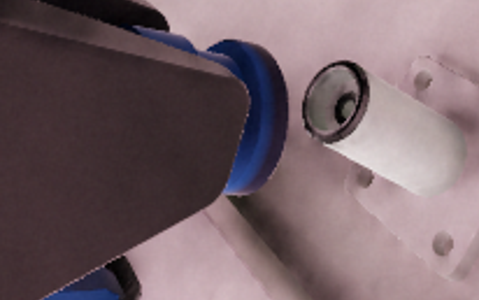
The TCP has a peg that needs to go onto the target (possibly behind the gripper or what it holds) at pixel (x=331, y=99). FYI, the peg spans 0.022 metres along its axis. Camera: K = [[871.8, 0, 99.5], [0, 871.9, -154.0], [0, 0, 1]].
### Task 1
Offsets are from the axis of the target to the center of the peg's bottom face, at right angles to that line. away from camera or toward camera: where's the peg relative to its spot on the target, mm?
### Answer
away from camera, 4 mm
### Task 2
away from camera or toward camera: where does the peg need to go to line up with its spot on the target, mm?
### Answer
toward camera, 4 mm
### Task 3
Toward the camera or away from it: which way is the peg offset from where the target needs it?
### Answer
Away
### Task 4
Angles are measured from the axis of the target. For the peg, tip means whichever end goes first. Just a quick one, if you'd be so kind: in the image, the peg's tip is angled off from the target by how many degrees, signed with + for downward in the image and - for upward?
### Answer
-15°
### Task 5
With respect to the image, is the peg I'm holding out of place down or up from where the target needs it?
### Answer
down
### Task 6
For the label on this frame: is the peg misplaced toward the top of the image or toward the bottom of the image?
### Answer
Bottom
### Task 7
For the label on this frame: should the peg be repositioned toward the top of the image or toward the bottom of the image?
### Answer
Top
